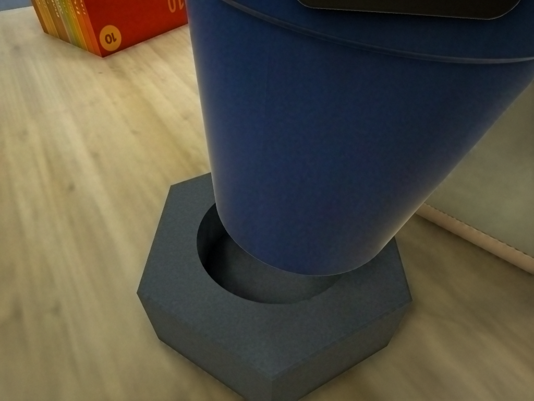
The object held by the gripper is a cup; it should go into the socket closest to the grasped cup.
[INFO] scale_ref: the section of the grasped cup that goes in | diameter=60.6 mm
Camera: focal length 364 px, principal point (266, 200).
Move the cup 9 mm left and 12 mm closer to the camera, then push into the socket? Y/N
No. That move goes the wrong way. Tilt the cup's upper end 7° left and 2° farther from the camera, pivoting on its lower end. Move the cup 9 mm left and 12 mm farther from the camera. Then slide it straight in.
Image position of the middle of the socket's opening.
(274, 233)
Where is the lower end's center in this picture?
(303, 201)
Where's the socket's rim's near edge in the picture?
(268, 304)
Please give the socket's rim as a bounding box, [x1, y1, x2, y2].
[196, 182, 352, 303]
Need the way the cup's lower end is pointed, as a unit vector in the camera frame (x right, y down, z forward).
[-0.12, 0.67, 0.74]
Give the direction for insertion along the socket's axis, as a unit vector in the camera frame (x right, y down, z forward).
[0.00, 0.71, 0.71]
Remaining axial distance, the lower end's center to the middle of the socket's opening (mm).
31 mm
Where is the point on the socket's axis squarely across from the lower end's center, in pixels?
(276, 175)
